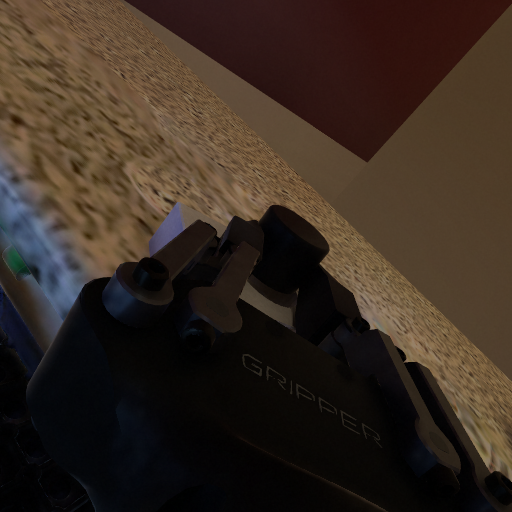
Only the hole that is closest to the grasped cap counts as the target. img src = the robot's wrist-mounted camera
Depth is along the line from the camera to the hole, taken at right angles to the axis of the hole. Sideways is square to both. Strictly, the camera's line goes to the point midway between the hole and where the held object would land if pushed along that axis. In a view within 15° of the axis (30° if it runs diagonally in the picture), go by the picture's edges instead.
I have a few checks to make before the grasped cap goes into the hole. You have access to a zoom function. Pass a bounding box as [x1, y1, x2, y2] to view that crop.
[210, 210, 340, 340]
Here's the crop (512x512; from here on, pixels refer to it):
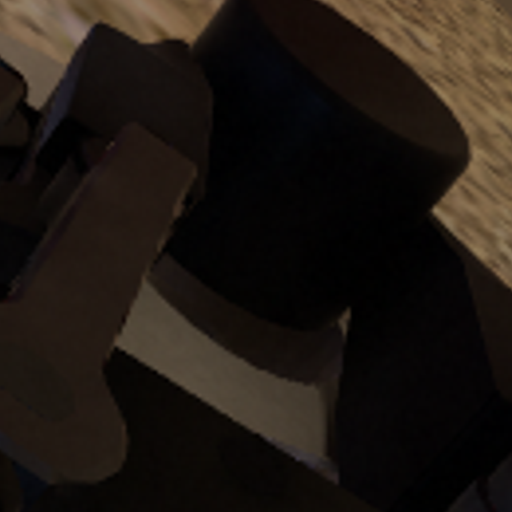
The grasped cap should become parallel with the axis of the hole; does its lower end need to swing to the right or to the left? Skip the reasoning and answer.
left
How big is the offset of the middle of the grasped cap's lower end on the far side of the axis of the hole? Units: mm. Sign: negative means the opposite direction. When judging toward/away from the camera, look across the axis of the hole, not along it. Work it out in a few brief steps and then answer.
Lower end at (228, 231), hole at (222, 260)
Gap along the axis ≈ 2.3 mm
Pushed straight in, it lands at (215, 246)
Its miss has a component of 6.1 px further from the camera
Scale that way ≈ 3.44 px/mm
Offset = 6.1 / 3.44 = 1.8 mm
Final answer: 1.8
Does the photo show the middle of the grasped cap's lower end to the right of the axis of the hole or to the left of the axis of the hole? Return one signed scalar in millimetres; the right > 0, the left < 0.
-1.6
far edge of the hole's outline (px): (259, 218)
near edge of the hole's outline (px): (176, 311)
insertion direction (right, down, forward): [-0.61, 0.70, 0.36]
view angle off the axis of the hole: 68°
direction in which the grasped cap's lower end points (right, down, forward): [-0.56, 0.74, 0.37]
